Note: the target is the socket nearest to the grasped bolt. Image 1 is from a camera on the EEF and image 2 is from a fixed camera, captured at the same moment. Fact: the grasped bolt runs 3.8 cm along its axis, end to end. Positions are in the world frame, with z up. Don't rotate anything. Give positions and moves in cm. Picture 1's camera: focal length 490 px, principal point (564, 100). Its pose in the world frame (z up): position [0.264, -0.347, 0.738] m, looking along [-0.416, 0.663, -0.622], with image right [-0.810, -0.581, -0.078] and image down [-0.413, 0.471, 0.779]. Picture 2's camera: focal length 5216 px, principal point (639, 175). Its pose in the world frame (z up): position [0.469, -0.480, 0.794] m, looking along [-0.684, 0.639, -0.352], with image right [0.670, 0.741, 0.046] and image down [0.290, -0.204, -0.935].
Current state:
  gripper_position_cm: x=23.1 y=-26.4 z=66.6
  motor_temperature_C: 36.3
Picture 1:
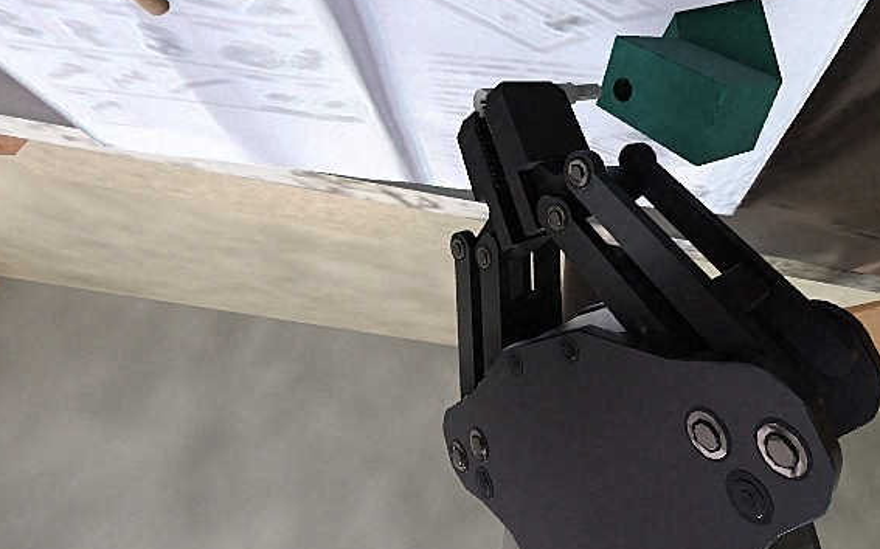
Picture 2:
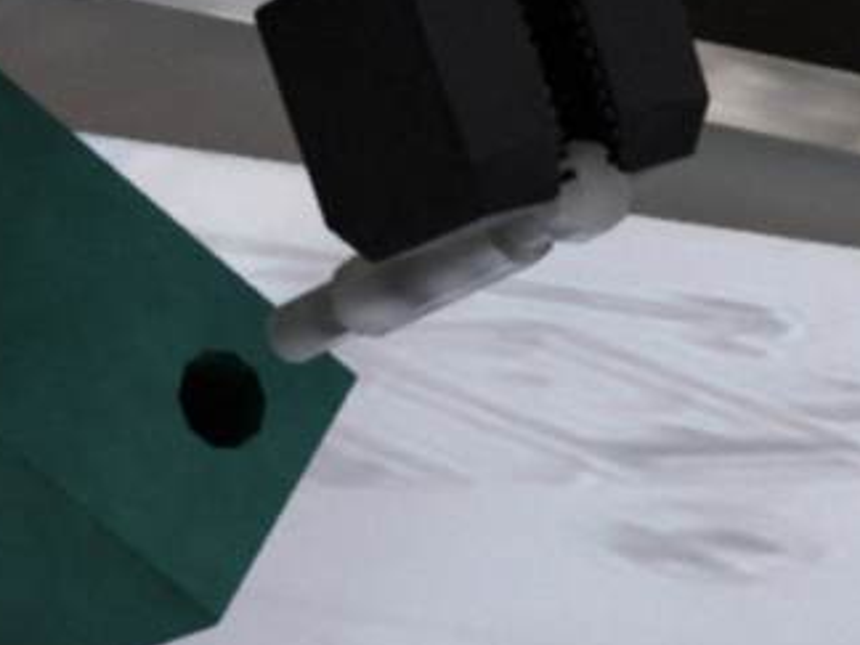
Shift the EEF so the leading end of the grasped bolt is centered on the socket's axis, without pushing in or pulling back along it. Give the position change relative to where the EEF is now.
x=0.1 y=0.5 z=-0.2
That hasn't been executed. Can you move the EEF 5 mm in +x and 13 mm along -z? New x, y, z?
x=23.6 y=-26.4 z=65.3
